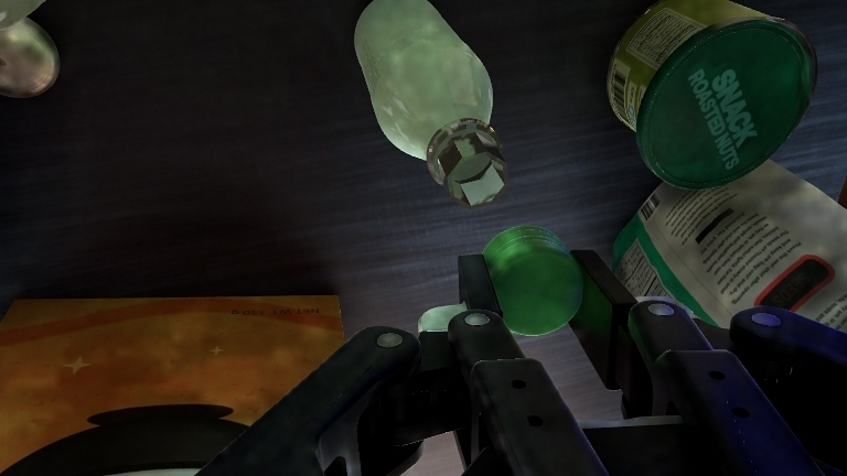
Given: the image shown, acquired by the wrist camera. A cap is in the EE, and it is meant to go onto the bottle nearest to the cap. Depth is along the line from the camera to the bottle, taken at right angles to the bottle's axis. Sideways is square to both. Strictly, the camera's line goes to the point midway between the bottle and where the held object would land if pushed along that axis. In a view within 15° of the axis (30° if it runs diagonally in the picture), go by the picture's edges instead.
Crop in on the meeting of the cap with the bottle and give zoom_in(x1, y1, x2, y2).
zoom_in(400, 110, 640, 350)
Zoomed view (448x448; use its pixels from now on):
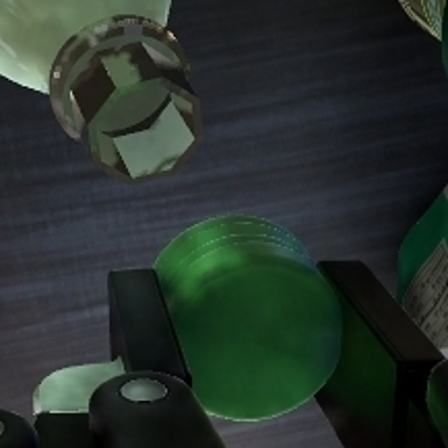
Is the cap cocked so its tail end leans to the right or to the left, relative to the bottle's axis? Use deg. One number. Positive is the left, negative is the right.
0
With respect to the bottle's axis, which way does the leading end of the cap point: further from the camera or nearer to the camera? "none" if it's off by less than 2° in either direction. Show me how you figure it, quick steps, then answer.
If it were straight, the cap would be seen about 41° from end-on
It's seen about 26° from end-on
Its tail end leans 41 - 26 = 15° nearer to the camera, so its leading end points further from the camera
Answer: Further
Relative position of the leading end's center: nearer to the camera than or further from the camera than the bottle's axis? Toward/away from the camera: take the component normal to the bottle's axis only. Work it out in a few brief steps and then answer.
Leading end at (228, 291), bottle at (146, 132)
Gap along the axis ≈ 30.8 mm
Pushed straight on, it lands at (171, 187)
Its miss has a component of 60.3 px further from the camera
Scale that way ≈ 4.85 px/mm
Offset = 60.3 / 4.85 = 12.4 mm
Answer: Further
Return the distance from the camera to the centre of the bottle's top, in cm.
19.1 cm
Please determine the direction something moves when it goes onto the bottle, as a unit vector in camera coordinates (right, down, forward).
[-0.19, -0.55, 0.82]
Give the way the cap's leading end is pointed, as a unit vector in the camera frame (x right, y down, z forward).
[-0.06, -0.35, 0.93]
